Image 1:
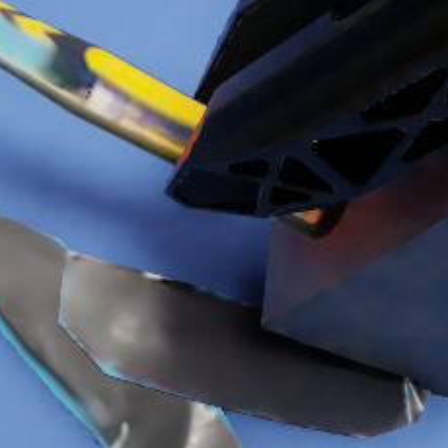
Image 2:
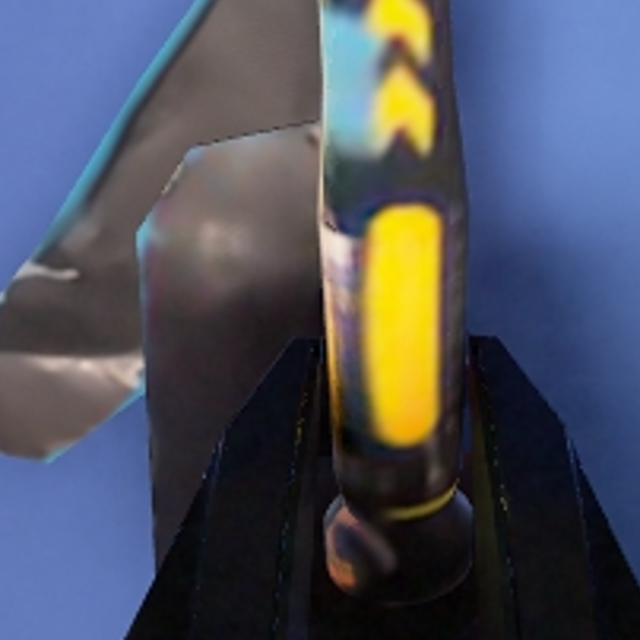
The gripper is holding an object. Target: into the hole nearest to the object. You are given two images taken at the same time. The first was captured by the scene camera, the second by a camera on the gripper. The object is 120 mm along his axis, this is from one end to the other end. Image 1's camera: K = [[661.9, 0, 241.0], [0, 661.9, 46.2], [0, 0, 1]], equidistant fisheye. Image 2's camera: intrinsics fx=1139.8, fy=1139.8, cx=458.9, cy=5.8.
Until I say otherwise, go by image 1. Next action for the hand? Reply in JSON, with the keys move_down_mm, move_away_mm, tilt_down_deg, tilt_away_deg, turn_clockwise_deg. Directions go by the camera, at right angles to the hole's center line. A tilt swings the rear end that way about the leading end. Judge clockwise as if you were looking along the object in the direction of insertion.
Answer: {"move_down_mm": -2.0, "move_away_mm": -1.9, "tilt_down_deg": -1, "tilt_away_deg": -2, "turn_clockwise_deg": 0}
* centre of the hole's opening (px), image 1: (326, 193)
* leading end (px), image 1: (313, 197)
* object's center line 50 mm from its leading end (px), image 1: (107, 92)
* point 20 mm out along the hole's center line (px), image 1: (250, 154)
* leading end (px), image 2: (400, 558)
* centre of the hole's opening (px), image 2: (400, 584)
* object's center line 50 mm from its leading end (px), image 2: (390, 234)
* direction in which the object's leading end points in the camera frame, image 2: [0.00, 0.91, 0.42]
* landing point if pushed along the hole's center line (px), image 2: (400, 564)
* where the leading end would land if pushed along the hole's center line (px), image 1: (317, 199)

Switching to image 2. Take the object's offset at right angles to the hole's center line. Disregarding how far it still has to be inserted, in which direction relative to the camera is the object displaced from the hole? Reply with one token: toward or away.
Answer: away

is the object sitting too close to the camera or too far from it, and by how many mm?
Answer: too far from the camera, 3 mm

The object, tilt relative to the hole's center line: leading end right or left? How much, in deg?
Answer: left, 1°

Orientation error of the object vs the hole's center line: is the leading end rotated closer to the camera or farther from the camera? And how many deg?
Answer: closer, 2°

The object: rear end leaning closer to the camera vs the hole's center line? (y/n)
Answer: no
